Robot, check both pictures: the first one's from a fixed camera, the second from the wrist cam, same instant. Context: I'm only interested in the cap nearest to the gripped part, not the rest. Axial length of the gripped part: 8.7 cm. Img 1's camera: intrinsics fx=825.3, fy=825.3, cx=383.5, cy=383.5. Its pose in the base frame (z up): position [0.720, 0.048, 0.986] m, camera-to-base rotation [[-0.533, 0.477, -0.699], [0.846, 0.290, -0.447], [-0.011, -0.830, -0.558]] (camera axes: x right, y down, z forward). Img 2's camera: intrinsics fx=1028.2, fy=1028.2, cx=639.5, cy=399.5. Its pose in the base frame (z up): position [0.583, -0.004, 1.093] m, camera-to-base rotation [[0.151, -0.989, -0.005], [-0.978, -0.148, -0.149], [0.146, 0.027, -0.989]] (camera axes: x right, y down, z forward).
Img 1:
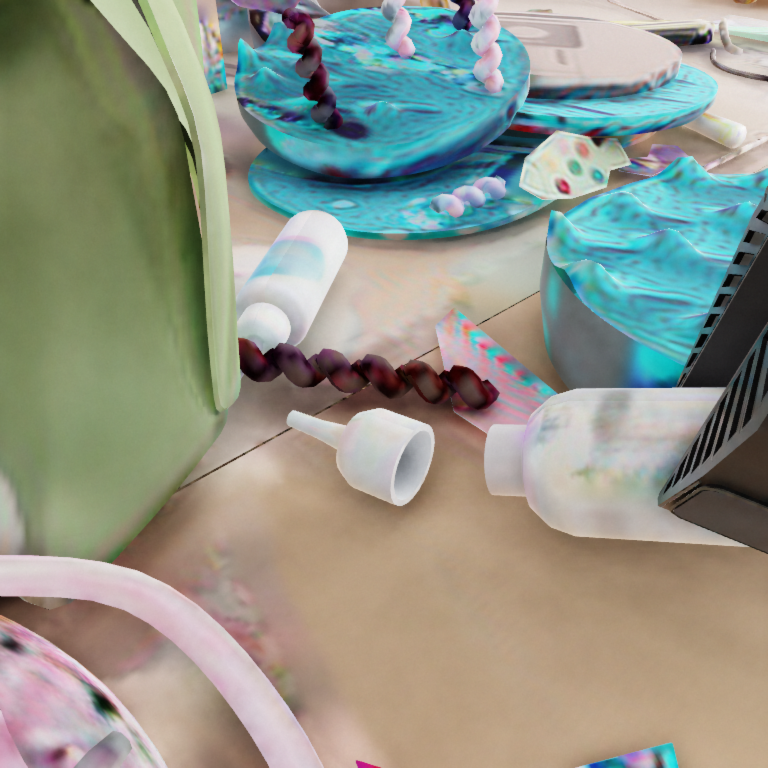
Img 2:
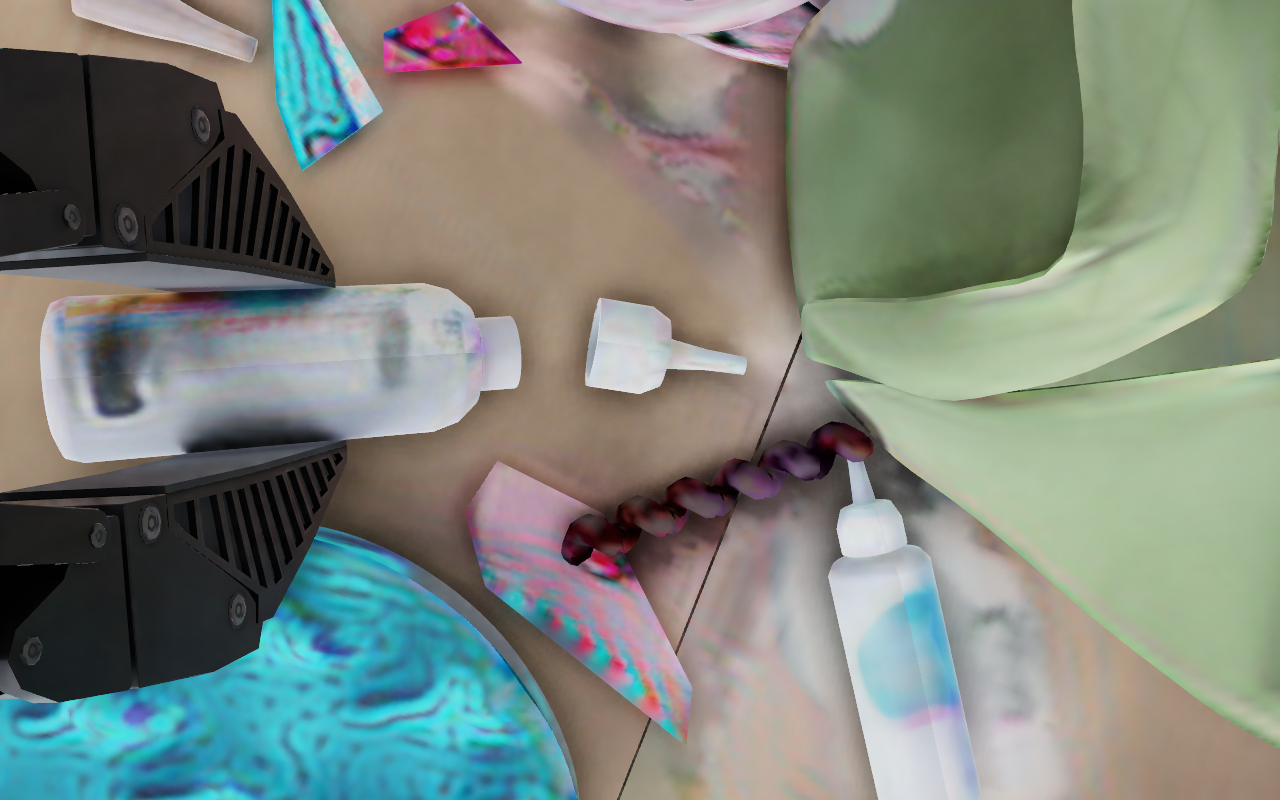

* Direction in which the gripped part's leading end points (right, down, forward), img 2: [0.93, -0.08, 0.36]
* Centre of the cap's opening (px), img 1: (413,465)
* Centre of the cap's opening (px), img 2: (593,341)
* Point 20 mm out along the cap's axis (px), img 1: (492,495)
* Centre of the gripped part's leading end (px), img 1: (494,459)
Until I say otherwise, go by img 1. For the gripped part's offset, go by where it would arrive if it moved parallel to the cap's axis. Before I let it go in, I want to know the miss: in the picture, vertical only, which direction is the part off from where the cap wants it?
Up
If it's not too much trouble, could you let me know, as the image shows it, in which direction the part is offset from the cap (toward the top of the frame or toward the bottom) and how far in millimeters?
Toward the top of the frame, 7.5 mm
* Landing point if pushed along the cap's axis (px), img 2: (592,364)
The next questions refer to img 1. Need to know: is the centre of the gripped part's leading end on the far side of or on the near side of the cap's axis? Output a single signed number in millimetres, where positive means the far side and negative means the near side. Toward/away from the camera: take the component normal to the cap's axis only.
0.2
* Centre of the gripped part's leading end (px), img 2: (511,352)
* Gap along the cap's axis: 17.5 mm
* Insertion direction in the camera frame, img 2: [0.98, 0.15, 0.15]
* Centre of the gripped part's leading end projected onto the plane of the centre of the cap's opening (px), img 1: (424,434)
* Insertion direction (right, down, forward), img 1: [-0.85, -0.29, 0.45]
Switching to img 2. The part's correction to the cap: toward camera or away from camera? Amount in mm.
Away from camera, 5.6 mm.
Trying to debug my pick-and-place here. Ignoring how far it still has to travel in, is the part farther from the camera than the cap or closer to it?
Closer
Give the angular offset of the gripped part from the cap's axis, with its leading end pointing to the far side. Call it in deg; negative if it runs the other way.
13
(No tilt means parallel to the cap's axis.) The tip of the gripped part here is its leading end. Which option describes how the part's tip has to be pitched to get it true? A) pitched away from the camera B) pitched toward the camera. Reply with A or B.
B
